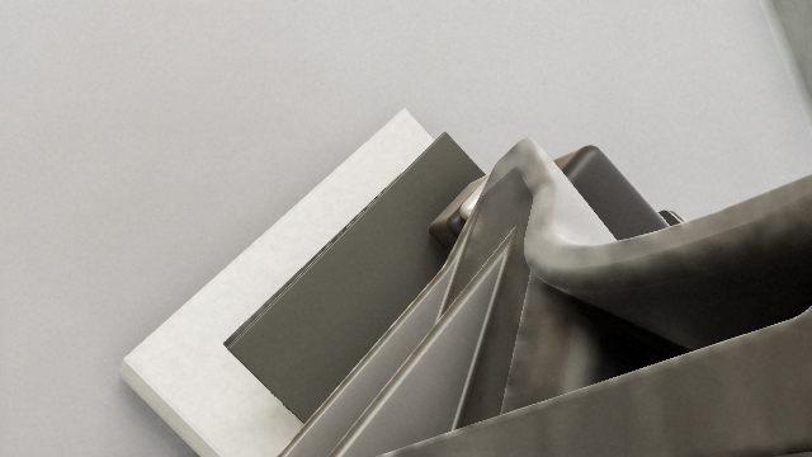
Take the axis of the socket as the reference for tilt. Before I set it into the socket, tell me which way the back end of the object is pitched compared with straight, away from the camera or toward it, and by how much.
Toward the camera by 8°

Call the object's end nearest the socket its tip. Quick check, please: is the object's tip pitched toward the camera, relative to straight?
No

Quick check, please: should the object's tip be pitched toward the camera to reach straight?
Yes

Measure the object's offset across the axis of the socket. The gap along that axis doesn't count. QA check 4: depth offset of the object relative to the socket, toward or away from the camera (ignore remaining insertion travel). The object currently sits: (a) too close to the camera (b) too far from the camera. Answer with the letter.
a

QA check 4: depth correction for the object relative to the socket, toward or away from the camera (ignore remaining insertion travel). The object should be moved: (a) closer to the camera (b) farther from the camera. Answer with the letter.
b

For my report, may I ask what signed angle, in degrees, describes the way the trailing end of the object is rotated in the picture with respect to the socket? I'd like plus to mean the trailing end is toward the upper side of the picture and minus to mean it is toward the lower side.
-6°

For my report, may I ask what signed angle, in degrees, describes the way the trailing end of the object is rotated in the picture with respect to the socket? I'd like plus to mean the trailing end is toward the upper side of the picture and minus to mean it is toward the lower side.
-6°

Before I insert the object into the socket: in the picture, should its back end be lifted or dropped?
Lifted

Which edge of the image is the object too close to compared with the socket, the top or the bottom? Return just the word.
bottom

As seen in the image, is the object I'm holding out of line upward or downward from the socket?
downward

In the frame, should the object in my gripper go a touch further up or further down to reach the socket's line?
up

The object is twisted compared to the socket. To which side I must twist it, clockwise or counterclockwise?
Clockwise

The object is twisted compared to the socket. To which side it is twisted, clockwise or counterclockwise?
Counterclockwise
